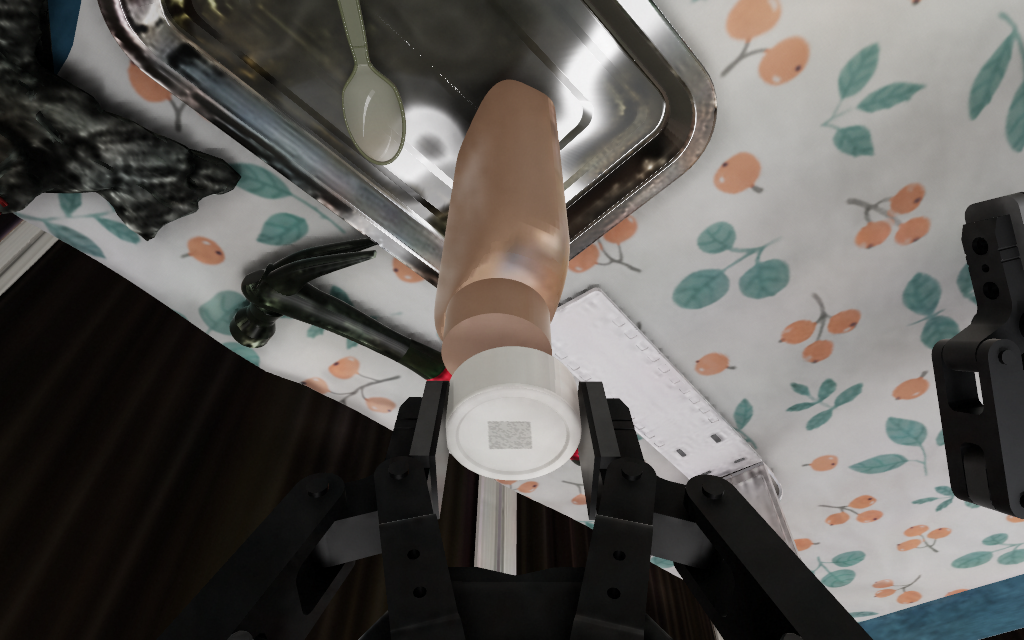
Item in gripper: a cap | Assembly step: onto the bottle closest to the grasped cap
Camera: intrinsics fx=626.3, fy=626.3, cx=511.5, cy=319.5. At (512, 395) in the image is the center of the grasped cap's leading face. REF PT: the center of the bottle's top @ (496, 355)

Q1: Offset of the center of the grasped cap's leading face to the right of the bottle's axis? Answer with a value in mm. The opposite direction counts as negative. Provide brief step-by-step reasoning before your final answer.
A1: Leading end at (512, 395), bottle at (496, 355)
Gap along the axis ≈ 14.4 mm
Pushed straight on, it lands at (512, 363)
Its miss has a component of 15.9 px right
Scale that way ≈ 3.0 px/mm
Offset = 15.9 / 3.0 = 5.3 mm
Answer: 5.3
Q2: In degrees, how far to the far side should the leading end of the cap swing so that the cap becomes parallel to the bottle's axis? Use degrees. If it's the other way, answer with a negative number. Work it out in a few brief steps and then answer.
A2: If it were straight, the cap would be seen about 48° from end-on
It's seen about 44° from end-on
Its back end leans 48 - 44 = 4° to the near side, so its leading end points to the far side
Answer: -4
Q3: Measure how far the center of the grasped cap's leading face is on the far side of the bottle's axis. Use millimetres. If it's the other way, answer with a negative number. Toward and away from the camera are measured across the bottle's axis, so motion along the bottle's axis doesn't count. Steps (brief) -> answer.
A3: Leading end at (512, 395), bottle at (496, 355)
Gap along the axis ≈ 14.4 mm
Pushed straight on, it lands at (512, 363)
Its miss has a component of 7.6 px to the far side
Scale that way ≈ 2.12 px/mm
Offset = 7.6 / 2.12 = 3.6 mm
Answer: 3.6
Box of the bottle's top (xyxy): [441, 313, 552, 392]
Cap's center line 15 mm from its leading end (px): (512, 430)
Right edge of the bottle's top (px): (552, 356)
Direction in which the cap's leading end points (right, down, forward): [0.00, -0.60, 0.80]
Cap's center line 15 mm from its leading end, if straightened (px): (512, 433)
